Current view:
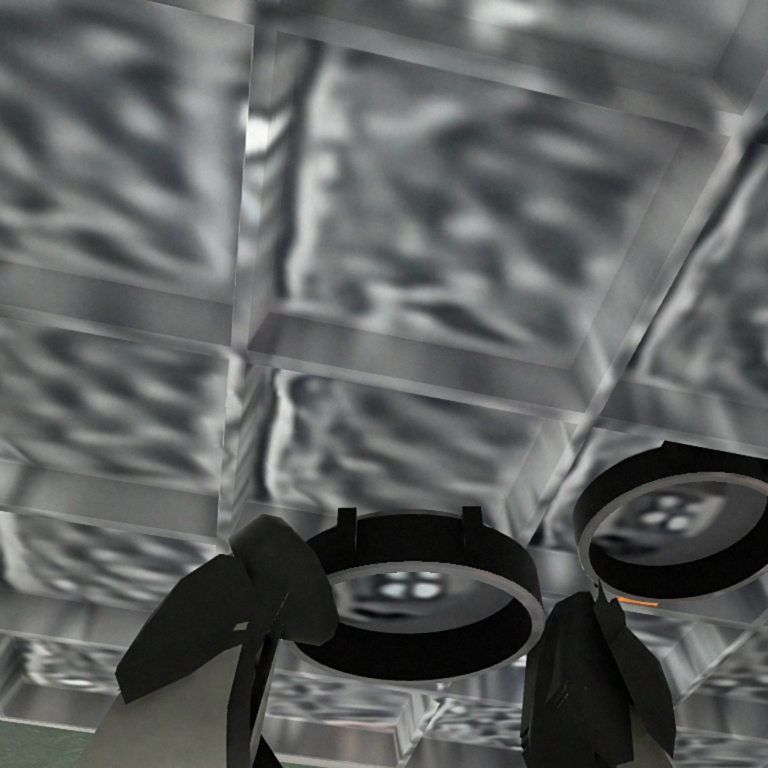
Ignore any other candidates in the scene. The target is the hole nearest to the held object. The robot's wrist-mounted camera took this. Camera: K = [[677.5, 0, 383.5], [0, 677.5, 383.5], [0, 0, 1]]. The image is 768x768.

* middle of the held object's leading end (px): (408, 571)
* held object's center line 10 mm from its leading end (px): (410, 622)
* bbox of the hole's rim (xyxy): [228, 361, 579, 582]
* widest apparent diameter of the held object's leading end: 236 px
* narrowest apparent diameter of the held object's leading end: 120 px
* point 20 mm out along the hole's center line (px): (383, 563)
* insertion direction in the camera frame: [0.04, -0.63, 0.77]
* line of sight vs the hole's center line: 48°
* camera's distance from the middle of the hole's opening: 15.0 cm
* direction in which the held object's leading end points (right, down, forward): [0.00, -0.71, 0.71]
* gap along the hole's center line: 24 mm
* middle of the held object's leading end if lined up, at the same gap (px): (382, 581)
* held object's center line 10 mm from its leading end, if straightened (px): (407, 619)
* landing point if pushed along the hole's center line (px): (410, 477)
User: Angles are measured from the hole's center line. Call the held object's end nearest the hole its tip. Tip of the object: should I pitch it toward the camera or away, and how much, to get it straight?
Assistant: Away, 6°
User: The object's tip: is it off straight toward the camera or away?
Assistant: Toward, by 6°.
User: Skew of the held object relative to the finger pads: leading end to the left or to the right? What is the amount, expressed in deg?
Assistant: 0°
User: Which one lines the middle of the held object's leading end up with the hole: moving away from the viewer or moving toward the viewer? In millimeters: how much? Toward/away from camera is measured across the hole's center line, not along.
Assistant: 3 mm away
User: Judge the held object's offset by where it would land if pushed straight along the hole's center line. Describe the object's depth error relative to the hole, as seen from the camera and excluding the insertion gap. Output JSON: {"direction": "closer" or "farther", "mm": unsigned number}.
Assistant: {"direction": "closer", "mm": 3}
